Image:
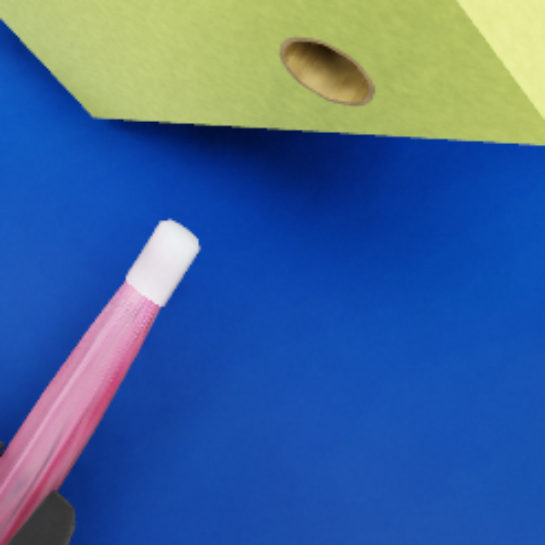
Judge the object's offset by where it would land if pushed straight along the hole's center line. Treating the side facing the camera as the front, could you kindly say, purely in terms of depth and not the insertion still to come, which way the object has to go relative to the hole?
Toward the front
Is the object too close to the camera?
No.
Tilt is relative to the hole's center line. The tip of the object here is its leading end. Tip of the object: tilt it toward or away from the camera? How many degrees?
Away, 20.4°
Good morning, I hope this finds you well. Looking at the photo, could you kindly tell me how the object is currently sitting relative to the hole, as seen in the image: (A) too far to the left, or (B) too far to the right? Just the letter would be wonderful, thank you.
A
